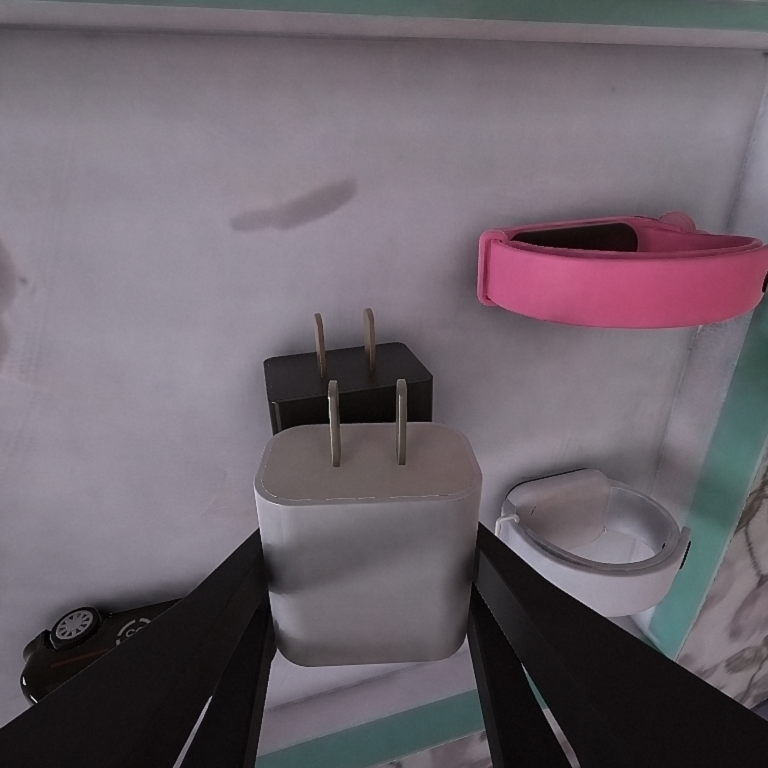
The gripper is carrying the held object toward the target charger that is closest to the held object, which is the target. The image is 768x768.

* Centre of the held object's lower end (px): (368, 497)
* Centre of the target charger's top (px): (360, 480)
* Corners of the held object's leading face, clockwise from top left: (289, 424), (444, 420), (435, 559), (302, 564)
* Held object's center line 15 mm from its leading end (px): (370, 541)
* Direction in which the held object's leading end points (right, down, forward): [-0.05, -0.42, 0.91]
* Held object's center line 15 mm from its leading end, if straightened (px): (384, 541)

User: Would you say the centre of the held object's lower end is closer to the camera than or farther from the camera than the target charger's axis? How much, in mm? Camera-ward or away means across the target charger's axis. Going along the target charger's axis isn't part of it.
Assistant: 0.1 mm closer

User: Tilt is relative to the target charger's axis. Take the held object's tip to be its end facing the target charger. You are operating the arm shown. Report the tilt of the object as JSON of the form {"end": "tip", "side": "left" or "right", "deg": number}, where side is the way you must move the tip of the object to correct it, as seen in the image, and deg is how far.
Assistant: {"end": "tip", "side": "left", "deg": 12}

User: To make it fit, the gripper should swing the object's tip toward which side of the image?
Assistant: Left

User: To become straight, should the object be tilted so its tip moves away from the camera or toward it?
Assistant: It should be tilted so its tip moves toward the camera.

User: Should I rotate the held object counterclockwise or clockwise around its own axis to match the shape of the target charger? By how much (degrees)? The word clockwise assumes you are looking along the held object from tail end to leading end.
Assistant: 1° counterclockwise
